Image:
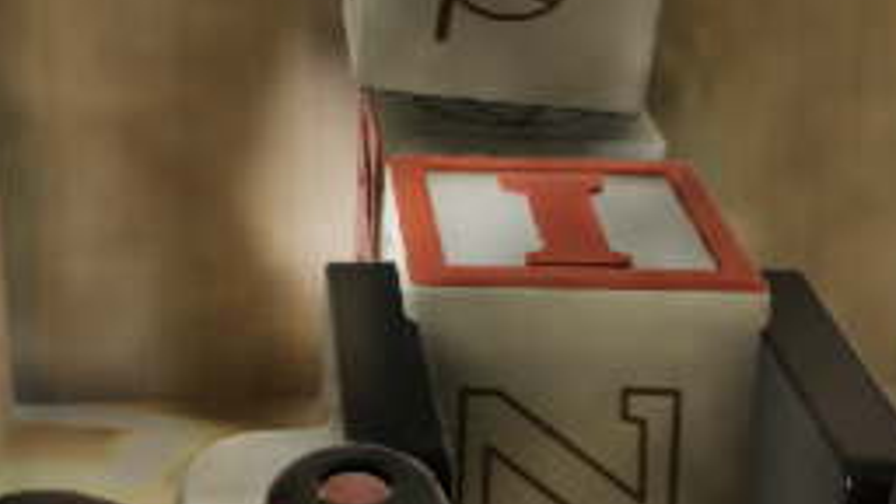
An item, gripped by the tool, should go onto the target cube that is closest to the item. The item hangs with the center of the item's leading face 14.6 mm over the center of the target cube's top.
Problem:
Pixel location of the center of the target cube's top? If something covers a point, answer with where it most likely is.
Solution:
(516, 275)
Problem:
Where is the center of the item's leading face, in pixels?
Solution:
(530, 304)
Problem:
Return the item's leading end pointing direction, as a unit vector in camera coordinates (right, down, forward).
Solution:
[-0.01, -0.25, 0.97]
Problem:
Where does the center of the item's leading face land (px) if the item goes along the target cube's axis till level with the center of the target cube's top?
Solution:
(511, 244)
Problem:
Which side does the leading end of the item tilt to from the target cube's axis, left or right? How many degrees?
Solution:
0°
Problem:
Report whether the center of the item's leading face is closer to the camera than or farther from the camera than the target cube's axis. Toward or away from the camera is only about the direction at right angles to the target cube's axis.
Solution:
closer
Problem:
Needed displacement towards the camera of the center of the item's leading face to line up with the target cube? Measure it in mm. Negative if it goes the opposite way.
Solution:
-4
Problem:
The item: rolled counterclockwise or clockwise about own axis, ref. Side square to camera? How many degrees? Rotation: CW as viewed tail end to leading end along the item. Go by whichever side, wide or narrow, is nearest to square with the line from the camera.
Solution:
20° clockwise
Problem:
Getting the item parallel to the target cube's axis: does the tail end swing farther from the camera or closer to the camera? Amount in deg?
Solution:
0°
